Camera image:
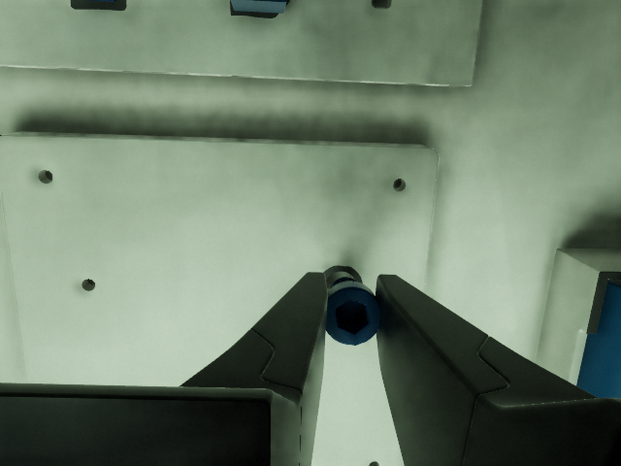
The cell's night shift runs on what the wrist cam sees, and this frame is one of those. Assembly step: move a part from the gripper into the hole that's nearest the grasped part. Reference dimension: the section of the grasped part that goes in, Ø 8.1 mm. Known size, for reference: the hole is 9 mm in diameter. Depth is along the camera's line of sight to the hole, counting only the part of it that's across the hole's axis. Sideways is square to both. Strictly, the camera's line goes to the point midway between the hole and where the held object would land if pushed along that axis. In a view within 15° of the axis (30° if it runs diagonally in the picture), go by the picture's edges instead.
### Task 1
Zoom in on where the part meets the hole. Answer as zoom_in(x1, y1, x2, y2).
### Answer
zoom_in(270, 230, 400, 360)
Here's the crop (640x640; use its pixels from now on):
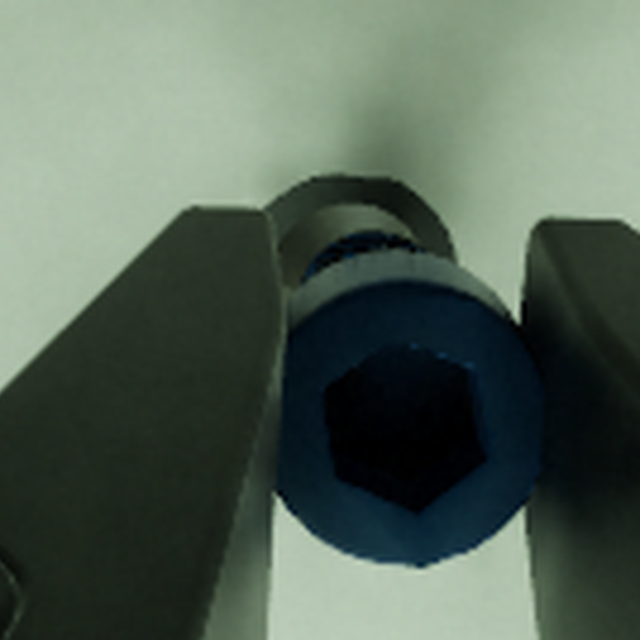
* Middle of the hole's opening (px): (346, 279)
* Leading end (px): (372, 302)
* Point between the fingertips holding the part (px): (367, 319)
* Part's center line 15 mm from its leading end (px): (387, 361)
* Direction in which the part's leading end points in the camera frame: [0.02, -0.07, 1.00]
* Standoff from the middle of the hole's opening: 5.2 mm
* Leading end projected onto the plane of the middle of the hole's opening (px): (357, 266)

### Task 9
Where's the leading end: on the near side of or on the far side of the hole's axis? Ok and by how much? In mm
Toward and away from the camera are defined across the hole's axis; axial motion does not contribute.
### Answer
Near side, 0.5 mm

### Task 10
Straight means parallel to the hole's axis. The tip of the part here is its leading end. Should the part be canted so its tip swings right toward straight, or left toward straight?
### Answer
Left

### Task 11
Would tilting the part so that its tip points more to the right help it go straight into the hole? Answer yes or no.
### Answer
no

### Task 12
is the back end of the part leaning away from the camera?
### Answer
no

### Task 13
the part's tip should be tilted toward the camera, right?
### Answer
yes
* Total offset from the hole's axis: 1.0 mm
